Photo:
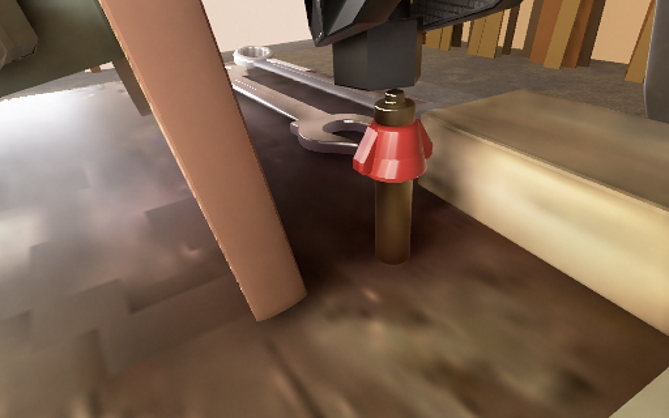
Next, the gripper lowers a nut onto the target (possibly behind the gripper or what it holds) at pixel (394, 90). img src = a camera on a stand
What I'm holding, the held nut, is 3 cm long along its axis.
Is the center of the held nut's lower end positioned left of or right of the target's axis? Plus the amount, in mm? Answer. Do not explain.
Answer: 4.4 mm left
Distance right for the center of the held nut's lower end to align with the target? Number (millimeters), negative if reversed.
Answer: 4.4
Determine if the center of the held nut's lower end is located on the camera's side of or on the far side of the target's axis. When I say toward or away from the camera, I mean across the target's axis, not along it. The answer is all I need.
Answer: far side
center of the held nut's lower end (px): [378, 81]
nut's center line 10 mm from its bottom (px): [378, 42]
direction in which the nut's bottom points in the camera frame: [0.05, 0.88, 0.48]
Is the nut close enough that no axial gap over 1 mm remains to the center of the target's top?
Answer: yes
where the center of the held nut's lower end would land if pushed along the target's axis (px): [378, 83]
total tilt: 2°
